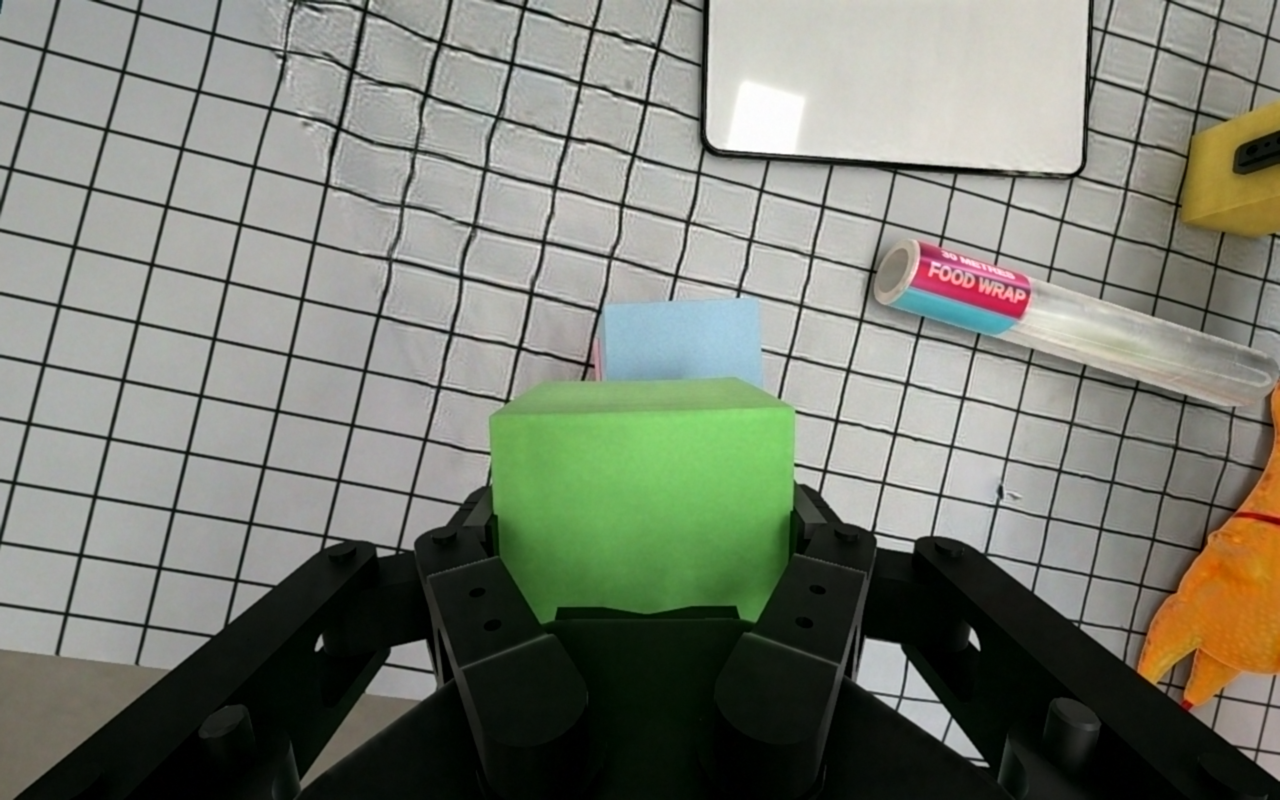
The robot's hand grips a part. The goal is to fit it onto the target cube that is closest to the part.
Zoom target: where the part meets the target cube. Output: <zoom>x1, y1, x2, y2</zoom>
<zoom>340, 190, 860, 710</zoom>
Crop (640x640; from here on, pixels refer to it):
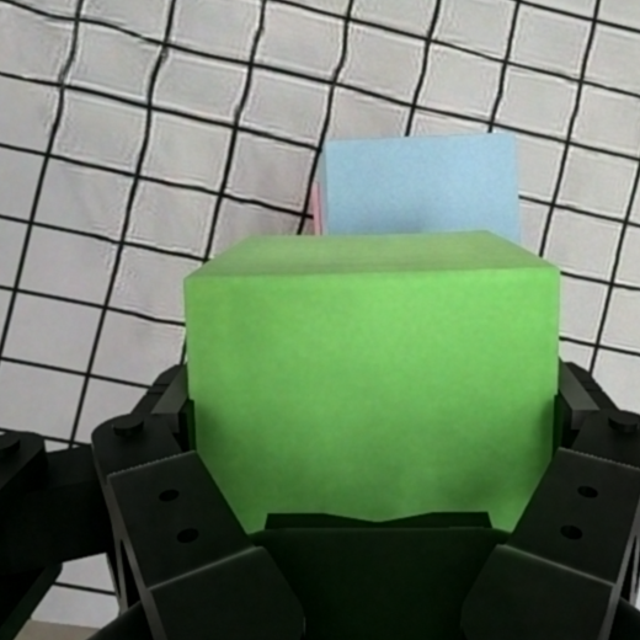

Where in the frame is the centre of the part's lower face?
x=370, y=345

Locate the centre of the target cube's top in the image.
x=426, y=235

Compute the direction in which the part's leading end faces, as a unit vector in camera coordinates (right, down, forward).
[-0.02, -0.15, 0.99]

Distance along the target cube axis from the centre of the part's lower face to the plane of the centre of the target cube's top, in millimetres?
Hard to tell from nearly end-on: roughly 12 to 36 mm. A side view would settle it.

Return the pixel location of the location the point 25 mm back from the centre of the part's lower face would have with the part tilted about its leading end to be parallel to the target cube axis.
x=381, y=360

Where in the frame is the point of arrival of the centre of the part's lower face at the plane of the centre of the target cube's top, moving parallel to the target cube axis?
x=360, y=330

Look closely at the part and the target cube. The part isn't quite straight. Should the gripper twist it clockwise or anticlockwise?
anticlockwise

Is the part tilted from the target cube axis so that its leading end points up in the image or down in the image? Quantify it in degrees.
7° up

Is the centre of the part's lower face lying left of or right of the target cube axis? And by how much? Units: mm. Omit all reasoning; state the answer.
24.0 mm left

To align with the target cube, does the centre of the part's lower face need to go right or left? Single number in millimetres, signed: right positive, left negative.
24.0

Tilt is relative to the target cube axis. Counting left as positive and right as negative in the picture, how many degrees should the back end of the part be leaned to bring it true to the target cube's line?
-6°

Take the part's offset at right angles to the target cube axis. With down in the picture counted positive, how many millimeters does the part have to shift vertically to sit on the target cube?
-34.1 mm

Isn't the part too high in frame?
No
